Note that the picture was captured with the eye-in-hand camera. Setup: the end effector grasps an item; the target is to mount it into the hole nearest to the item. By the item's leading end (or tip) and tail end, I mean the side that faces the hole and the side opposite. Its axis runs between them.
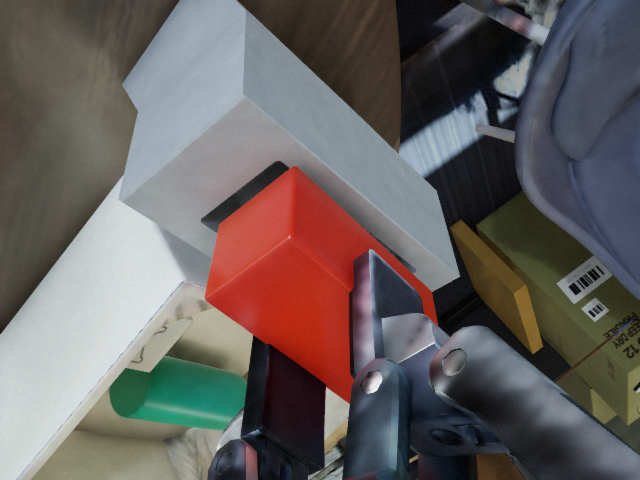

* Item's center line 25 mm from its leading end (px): (331, 321)
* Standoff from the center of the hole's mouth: 5.3 mm
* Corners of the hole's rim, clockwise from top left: (198, 220), (278, 159), (418, 271), (342, 315)
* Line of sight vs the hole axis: 47°
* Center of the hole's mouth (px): (314, 247)

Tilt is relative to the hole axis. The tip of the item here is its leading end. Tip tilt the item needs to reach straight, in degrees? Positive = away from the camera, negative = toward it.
-8°
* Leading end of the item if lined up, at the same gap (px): (315, 260)
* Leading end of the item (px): (329, 258)
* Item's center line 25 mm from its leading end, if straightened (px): (336, 330)

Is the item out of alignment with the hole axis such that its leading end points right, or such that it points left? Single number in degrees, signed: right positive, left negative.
3
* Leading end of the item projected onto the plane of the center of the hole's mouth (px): (328, 244)
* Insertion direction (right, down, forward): [-0.06, -0.72, 0.69]
